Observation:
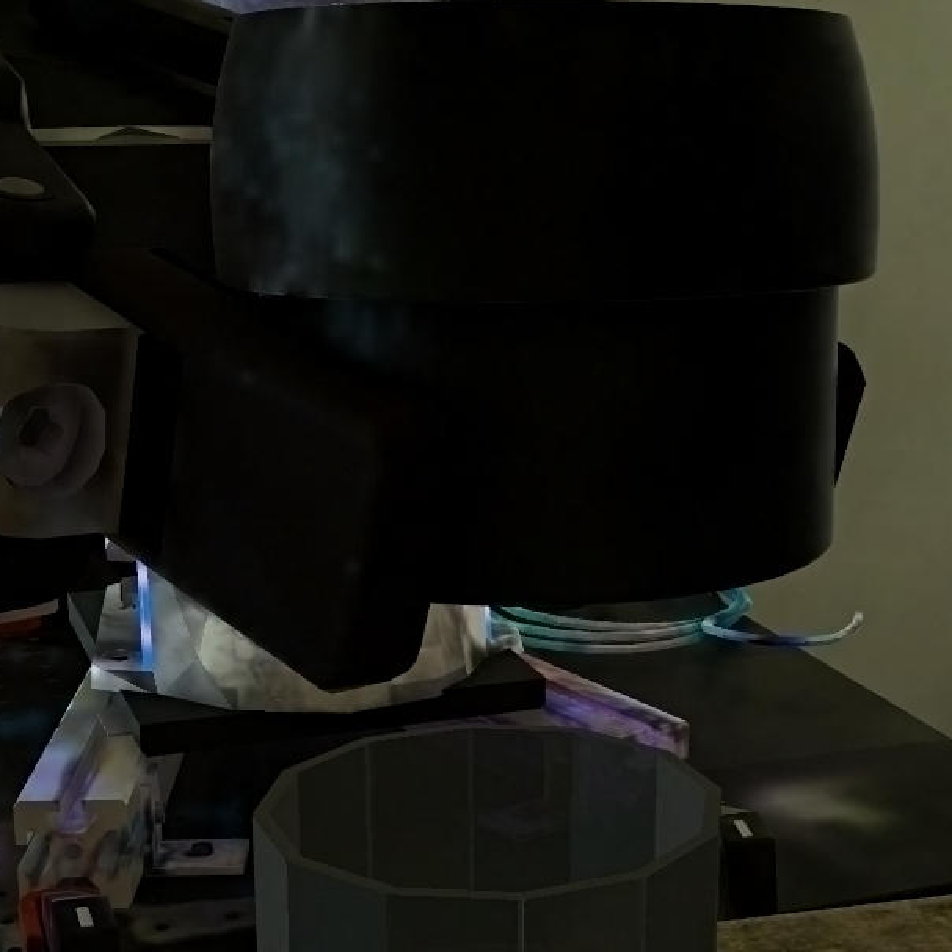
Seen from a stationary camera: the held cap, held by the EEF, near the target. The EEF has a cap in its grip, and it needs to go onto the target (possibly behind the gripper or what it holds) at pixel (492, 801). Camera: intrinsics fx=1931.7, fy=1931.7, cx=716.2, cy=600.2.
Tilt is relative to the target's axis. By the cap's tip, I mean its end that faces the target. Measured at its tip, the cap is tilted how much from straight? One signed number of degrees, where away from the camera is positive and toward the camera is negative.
-3°
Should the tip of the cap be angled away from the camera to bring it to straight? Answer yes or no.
yes
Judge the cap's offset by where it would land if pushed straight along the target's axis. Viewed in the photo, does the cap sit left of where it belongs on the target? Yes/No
No
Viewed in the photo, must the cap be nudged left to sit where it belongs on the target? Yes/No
Yes
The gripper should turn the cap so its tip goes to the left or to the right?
So the tip goes to the left.
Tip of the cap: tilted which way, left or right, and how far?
2° to the right
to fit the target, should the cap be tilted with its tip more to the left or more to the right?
left
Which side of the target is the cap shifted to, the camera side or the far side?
The camera side, 1 mm.
